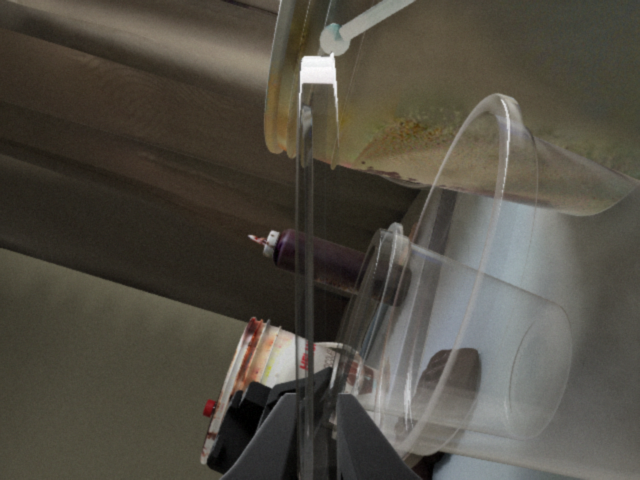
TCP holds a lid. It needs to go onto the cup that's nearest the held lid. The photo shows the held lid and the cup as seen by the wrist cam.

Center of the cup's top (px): (428, 276)
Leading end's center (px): (330, 291)
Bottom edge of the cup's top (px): (375, 456)
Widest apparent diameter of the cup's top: 390 px
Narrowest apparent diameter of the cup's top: 79 px
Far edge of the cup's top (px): (401, 273)
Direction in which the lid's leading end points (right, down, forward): [1.00, 0.00, 0.01]
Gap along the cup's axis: 29.6 mm
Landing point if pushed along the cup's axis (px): (433, 322)
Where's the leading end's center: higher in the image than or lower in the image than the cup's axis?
Lower
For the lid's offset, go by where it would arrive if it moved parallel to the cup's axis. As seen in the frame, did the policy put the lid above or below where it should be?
Below
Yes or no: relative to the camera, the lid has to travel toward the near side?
No
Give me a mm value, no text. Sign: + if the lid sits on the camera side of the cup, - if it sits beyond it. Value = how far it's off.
25.8
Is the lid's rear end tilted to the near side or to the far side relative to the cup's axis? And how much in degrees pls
1° to the near side
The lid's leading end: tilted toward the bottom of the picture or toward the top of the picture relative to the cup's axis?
Up
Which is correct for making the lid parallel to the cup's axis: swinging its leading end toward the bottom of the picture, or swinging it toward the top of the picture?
Down
